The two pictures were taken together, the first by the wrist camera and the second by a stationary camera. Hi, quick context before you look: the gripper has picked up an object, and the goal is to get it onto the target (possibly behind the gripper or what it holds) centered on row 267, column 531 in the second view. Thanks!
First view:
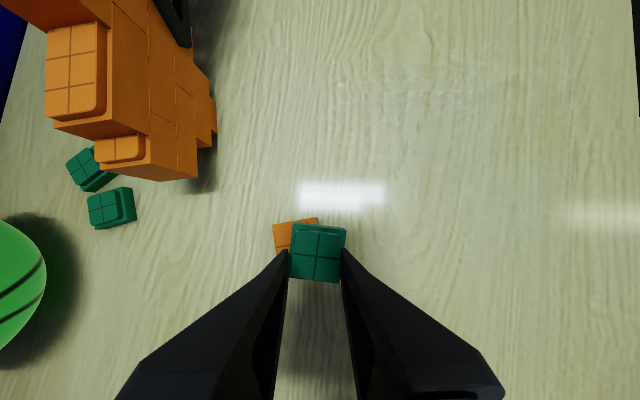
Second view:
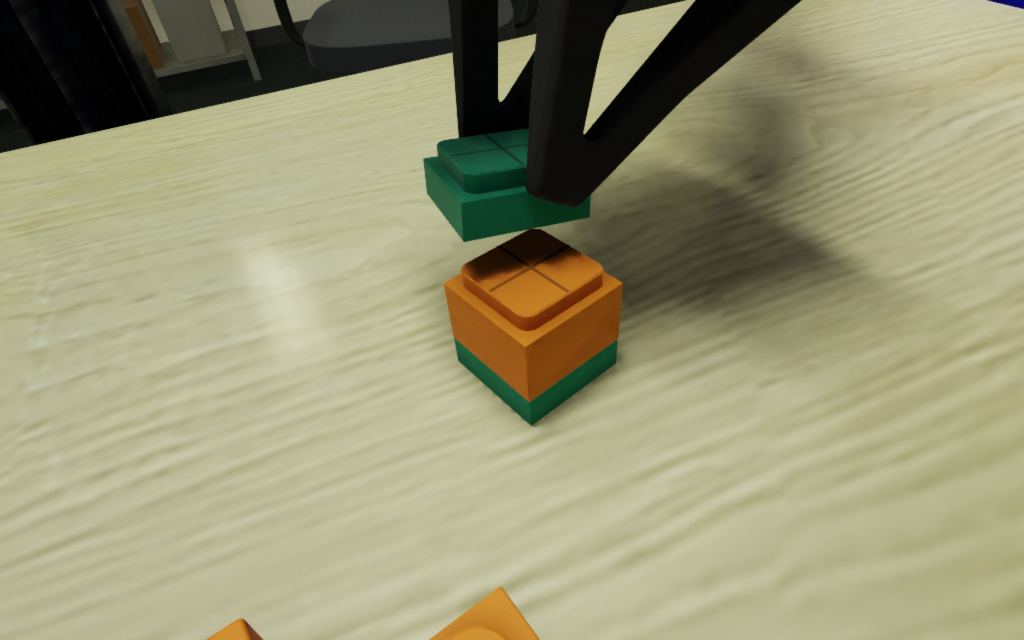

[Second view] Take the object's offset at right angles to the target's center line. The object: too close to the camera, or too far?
Too far
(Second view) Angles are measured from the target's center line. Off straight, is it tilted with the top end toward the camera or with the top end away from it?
Top away
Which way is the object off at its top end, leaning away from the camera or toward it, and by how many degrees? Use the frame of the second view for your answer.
Away from the camera, 8.5°
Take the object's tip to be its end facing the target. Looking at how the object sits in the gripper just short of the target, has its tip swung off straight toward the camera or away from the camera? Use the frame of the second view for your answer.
Its tip has swung 8.5° toward the camera.
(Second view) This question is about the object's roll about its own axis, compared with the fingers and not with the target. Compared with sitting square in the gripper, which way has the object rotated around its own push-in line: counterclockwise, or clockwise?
It has rotated clockwise, by 8.3 degrees.
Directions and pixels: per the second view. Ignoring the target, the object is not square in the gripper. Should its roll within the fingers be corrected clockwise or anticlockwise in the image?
Anticlockwise
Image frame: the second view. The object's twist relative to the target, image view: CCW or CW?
CW
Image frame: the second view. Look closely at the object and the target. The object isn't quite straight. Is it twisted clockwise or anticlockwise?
clockwise
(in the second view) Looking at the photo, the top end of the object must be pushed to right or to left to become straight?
left
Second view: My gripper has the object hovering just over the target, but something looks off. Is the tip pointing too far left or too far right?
Too far left.
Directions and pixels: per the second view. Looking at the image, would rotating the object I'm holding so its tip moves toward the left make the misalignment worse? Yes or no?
Yes
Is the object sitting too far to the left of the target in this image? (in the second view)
Yes
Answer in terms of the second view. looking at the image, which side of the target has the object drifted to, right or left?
left
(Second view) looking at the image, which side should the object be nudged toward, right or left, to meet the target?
right
